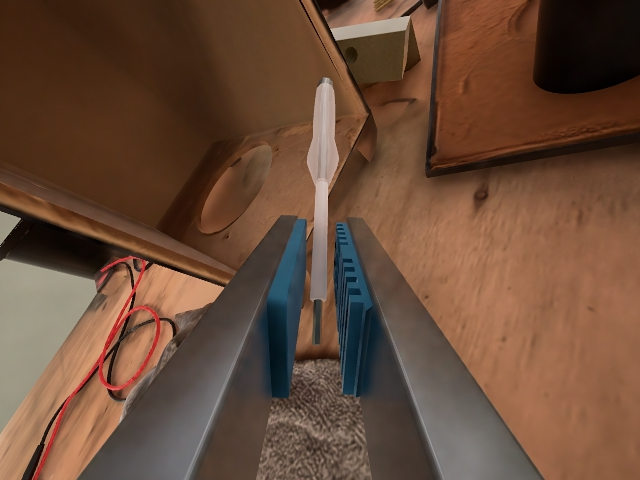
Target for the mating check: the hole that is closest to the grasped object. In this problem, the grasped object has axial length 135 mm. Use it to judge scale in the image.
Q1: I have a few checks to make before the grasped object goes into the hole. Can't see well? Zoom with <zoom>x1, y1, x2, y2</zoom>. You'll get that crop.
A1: <zoom>260, 0, 410, 150</zoom>
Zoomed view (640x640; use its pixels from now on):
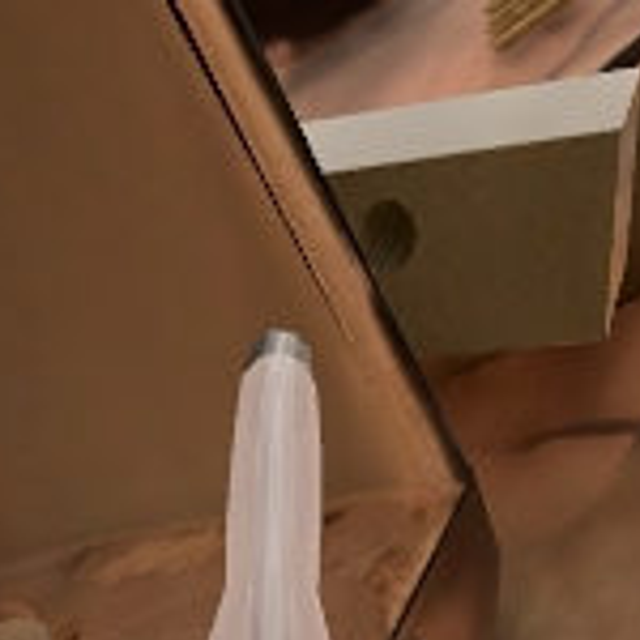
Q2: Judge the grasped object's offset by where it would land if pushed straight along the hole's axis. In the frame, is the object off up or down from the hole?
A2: up
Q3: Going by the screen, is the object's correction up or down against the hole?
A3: The correction is down on the screen.
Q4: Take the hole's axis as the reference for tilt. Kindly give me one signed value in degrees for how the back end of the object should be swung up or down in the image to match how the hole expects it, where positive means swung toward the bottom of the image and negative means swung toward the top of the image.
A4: -5°
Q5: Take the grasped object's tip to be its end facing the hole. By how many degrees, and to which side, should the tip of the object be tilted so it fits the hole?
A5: 15° to the right
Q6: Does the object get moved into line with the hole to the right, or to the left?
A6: left
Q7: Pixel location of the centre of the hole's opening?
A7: (387, 237)
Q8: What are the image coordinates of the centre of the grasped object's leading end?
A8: (278, 365)
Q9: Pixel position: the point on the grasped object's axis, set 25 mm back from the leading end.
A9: (275, 472)
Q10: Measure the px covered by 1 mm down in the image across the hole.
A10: 6.5
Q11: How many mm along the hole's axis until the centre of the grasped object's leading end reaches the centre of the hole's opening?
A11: 86.8 mm
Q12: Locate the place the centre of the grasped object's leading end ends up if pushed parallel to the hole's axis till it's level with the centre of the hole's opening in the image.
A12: (413, 177)
